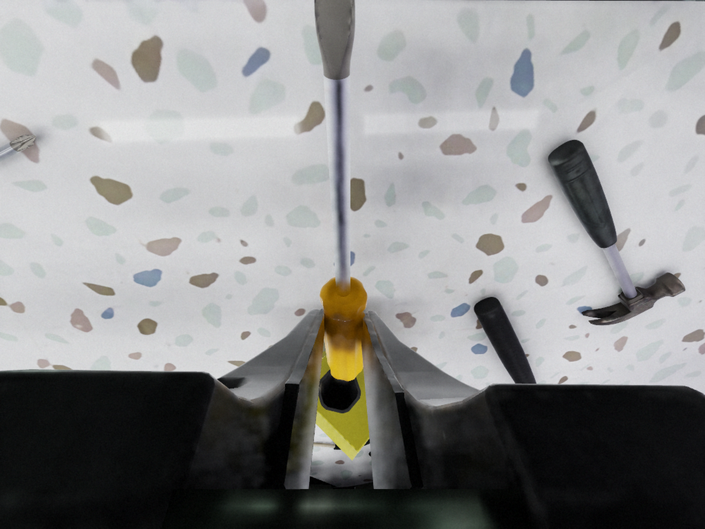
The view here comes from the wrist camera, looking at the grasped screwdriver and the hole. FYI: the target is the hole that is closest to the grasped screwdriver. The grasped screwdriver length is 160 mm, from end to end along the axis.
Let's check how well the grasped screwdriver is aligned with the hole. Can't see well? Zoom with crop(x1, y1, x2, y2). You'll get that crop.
crop(250, 290, 420, 460)
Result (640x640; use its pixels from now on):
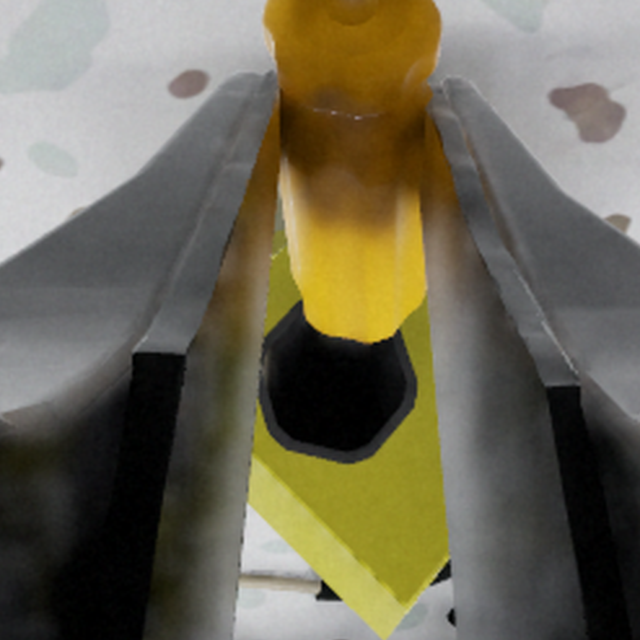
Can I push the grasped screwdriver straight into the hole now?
No. Tilt the grasped screwdriver's tail end 3.8° right and 3.9° toward the bottom of the picture, pivoting on its leading end. Move the grasped screwdriver 2.0 mm left and 3.6 mm toward the bottom of the picture. Then slide it straight in.
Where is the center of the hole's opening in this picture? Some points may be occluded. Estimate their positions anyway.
(334,376)
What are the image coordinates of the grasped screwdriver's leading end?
(360,283)
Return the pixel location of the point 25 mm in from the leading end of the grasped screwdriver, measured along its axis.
(357,201)
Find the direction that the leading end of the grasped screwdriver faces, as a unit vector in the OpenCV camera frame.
[-0.01, 0.61, 0.79]
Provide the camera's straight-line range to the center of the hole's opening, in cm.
21.8 cm
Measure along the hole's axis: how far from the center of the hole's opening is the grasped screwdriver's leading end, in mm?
Unclear from nearly end-on: roughly 28 to 51 mm. A side view would help.
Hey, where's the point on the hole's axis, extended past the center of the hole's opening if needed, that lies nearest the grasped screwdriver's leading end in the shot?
(344,309)
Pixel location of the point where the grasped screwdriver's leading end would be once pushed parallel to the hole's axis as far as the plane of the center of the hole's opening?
(347,353)
